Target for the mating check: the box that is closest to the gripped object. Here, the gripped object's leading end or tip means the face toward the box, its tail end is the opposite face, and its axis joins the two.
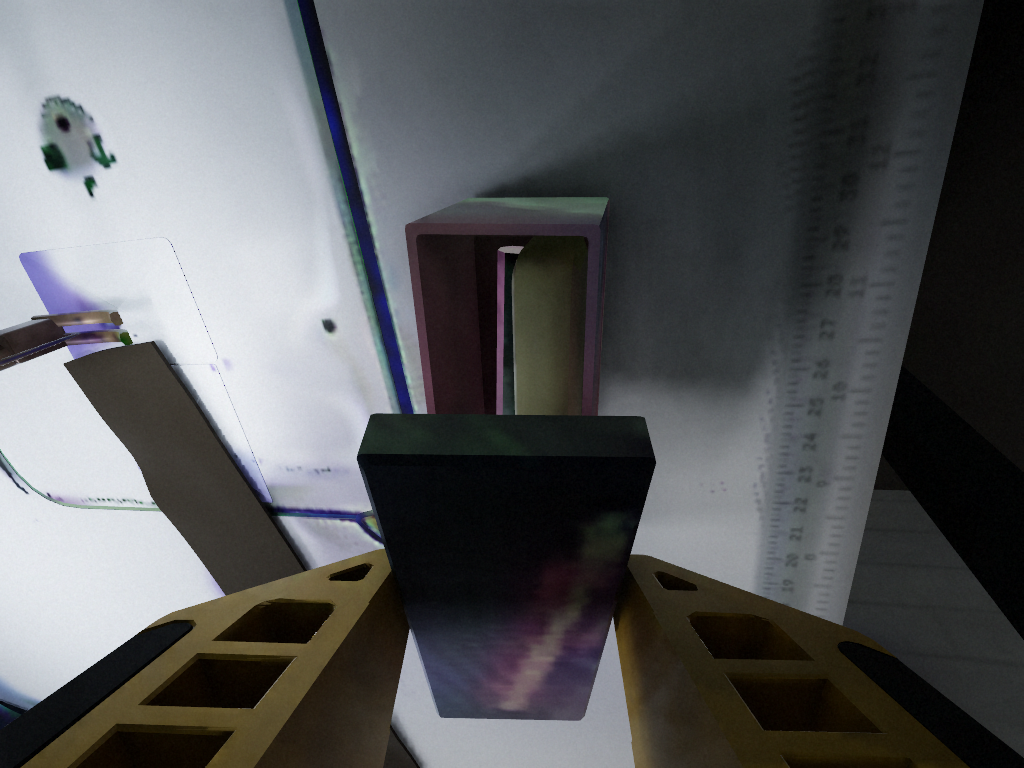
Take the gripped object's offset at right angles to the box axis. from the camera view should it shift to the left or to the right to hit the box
to the left

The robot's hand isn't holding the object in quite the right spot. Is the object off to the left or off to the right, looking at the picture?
It's off to the right.

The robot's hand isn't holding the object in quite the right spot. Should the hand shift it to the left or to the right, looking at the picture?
It should shift it to the left.

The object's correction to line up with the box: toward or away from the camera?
Toward

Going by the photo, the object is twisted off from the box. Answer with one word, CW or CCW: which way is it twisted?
CW

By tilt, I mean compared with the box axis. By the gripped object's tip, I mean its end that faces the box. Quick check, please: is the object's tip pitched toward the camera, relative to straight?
Yes

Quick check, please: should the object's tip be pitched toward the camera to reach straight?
No

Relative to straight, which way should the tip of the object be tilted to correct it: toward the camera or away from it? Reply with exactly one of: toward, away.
away

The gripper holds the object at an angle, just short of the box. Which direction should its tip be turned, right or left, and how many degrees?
Right, 14 degrees

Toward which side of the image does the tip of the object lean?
Left
